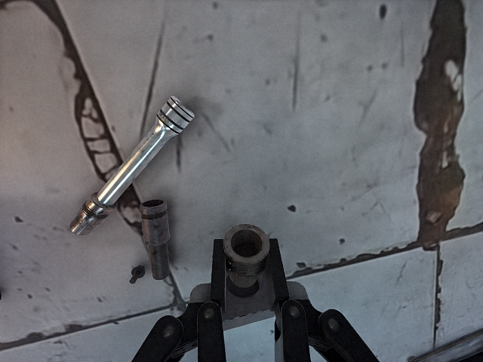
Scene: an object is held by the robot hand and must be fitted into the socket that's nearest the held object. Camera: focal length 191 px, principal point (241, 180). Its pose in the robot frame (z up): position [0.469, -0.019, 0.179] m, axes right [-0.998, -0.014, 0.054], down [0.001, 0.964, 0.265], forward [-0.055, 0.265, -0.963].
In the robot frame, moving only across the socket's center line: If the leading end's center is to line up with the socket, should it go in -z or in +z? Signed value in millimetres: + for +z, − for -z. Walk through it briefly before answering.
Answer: Move right ≈ -0.3 mm, along [-0.99, 0.08, 0.14]
Move away from the camera ≈ -0.1 mm, along [-0.16, -0.46, -0.87]
z: -0.3 × 0.14 + -0.1 × -0.87 = 0.0 mm
Final answer: 0.0
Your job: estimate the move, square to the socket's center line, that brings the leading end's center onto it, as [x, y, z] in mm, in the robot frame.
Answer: [0.3, 0.0, 0.0]
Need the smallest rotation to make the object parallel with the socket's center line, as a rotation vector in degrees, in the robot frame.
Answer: [-5, 0, 0]
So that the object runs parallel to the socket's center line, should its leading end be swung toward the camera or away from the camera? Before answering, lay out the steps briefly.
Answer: If it were straight, the object would be seen about 21° from end-on
It's seen about 26° from end-on
Its rear end leans 26 - 21 = 5° away from the camera, so its leading end points toward the camera
Final answer: Away
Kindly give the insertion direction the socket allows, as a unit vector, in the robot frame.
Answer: [0.00, 0.88, -0.47]
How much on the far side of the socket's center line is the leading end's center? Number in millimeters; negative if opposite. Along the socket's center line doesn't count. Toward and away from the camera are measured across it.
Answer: 0.1
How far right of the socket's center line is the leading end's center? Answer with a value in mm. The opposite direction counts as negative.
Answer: 0.3
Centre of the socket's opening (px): (242, 275)
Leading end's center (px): (243, 272)
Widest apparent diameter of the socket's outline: 41 px
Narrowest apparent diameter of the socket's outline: 39 px
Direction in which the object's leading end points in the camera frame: [-0.04, 0.79, 0.62]
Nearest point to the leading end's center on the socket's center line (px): (243, 272)
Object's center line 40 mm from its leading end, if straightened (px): (246, 248)
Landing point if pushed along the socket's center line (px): (243, 275)
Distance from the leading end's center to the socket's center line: 0.3 mm
